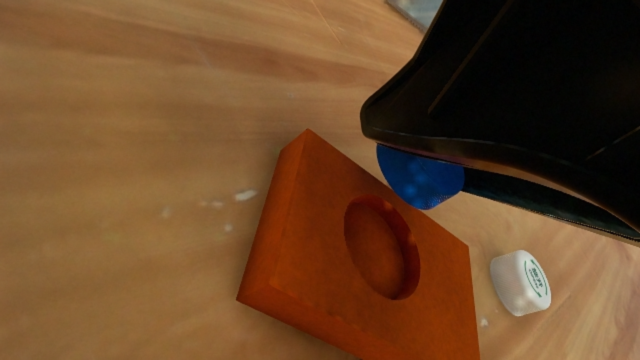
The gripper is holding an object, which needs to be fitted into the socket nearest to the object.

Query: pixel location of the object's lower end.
[408, 169]
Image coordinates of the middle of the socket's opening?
[384, 244]
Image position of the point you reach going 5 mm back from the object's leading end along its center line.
[419, 162]
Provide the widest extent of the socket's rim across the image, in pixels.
113 px
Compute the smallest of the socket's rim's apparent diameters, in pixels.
66 px
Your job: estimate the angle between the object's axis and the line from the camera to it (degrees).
59 degrees
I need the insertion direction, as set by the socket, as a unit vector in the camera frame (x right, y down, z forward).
[-0.64, 0.43, 0.63]
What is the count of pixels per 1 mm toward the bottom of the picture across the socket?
3.1
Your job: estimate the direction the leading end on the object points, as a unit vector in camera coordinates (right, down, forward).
[-0.59, 0.46, 0.66]
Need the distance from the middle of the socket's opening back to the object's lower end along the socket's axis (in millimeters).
12.5 mm
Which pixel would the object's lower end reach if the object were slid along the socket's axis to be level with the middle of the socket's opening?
[382, 185]
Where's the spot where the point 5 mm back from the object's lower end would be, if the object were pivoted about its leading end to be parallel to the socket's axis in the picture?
[420, 163]
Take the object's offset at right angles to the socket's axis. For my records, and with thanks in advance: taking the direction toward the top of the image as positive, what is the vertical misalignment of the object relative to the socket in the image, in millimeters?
+18.2 mm
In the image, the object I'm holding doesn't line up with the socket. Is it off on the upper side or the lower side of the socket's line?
upper
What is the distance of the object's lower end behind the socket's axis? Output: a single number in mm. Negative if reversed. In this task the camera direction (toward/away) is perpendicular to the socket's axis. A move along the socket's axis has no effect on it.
15.6
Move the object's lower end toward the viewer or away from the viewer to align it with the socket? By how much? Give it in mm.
toward, 15.6 mm
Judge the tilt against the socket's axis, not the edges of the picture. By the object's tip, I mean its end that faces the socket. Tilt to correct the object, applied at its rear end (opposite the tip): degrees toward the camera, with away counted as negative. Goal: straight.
-3°
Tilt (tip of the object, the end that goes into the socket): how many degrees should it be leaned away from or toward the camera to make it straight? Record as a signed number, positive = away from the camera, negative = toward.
-3°
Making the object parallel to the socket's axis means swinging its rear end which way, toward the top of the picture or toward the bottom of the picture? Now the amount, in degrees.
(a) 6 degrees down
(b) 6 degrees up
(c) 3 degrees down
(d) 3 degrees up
c
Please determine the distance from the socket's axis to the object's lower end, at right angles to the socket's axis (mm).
24.0 mm
